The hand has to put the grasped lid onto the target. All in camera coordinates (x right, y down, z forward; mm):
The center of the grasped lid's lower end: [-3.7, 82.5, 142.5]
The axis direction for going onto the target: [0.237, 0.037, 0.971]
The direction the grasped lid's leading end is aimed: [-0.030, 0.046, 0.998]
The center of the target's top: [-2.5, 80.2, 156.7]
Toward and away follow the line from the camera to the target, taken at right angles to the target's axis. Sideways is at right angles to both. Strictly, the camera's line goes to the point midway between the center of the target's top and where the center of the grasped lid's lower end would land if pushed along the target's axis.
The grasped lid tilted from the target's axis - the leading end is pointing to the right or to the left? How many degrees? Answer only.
left, 13.4°
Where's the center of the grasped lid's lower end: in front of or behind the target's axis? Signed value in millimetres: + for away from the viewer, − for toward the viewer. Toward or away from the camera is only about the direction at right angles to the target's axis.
1.5
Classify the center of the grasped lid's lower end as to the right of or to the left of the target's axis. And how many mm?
right, 3.3 mm
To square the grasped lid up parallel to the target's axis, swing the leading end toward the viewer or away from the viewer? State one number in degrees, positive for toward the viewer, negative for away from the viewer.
7.7
